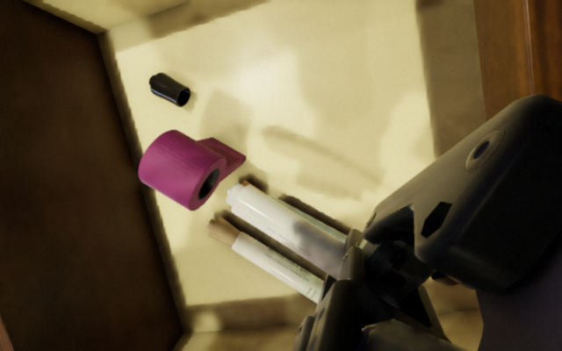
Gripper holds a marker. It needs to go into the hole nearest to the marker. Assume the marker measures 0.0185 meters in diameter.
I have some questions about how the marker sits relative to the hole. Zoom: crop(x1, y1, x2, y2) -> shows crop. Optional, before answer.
crop(170, 80, 350, 260)
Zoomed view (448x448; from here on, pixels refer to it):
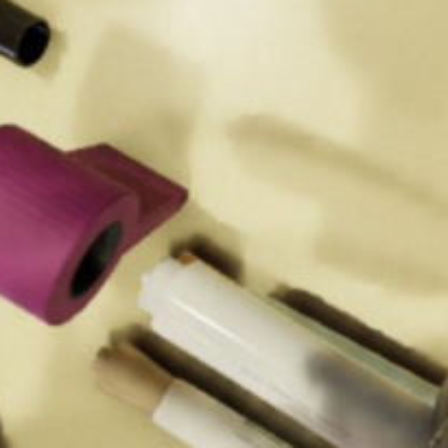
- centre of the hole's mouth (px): (97, 259)
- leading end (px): (142, 274)
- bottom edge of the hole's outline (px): (74, 295)
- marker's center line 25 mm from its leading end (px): (233, 331)
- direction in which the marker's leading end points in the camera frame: [-0.85, -0.49, 0.22]
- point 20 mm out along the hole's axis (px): (168, 301)
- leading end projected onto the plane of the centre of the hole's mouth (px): (95, 246)
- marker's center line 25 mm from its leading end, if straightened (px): (237, 329)
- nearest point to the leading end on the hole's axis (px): (142, 286)

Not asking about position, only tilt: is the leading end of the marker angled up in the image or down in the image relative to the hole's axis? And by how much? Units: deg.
2 degrees up

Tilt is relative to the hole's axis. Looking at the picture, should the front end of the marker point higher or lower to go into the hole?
lower

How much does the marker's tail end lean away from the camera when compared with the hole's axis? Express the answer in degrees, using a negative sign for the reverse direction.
-9

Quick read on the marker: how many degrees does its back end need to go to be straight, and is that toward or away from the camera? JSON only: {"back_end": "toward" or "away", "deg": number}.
{"back_end": "away", "deg": 9}

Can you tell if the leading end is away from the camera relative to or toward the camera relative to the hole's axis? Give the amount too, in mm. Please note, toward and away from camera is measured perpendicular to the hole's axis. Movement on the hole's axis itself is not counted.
7 mm toward

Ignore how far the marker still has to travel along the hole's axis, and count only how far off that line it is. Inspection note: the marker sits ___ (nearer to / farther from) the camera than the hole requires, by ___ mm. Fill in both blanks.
Nearer to, 7 mm
